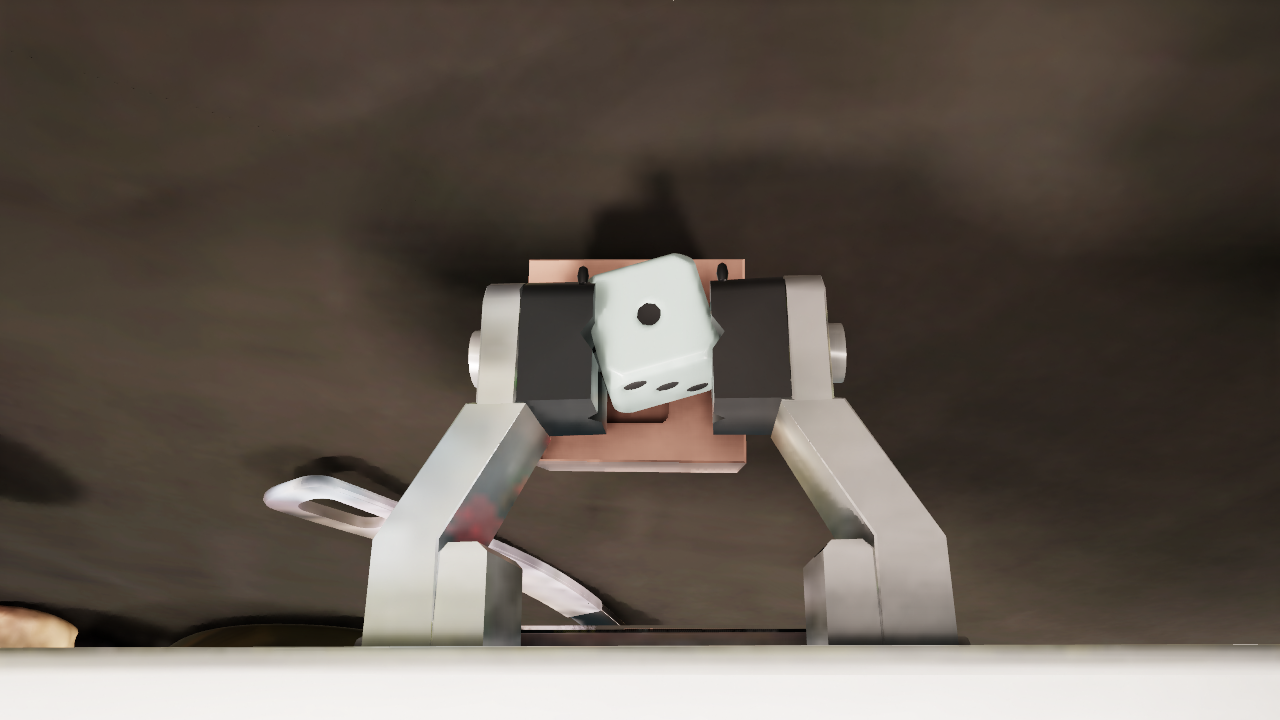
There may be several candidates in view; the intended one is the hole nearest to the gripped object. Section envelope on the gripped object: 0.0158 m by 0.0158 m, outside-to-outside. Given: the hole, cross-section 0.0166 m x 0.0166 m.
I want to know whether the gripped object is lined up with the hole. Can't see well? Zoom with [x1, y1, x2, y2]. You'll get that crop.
[510, 190, 820, 500]
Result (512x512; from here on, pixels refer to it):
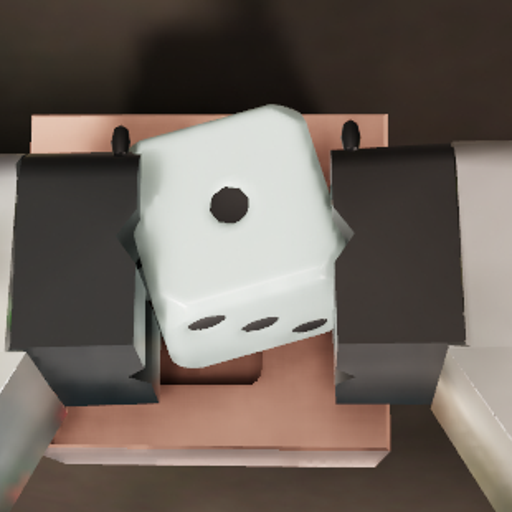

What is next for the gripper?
Swing the gripped object's tail end 9° down in the image, pivoting on its leading end. Twist it 17° clockwise, as seen from its tail end. Move the gripped object 7 mm left and 1 mm down in the image. Then guide it straight in.

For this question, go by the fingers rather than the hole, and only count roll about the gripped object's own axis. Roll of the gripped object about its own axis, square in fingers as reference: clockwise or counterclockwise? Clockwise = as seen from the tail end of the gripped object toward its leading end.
Counterclockwise
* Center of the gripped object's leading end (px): (240, 271)
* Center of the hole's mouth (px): (173, 296)
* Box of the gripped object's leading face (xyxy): [132, 169, 351, 378]
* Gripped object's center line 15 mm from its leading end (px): (229, 207)
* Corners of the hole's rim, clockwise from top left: (88, 210), (263, 210), (261, 385), (83, 384)
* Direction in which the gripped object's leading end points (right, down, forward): [0.07, 0.33, 0.94]
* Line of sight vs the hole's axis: 11°

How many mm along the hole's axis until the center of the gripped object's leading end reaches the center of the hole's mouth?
Hard to tell when looking along the axis: probably 0 to 11 mm. A look from the side would settle it.
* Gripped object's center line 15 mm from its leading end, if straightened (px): (232, 235)
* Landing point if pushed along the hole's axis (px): (243, 287)
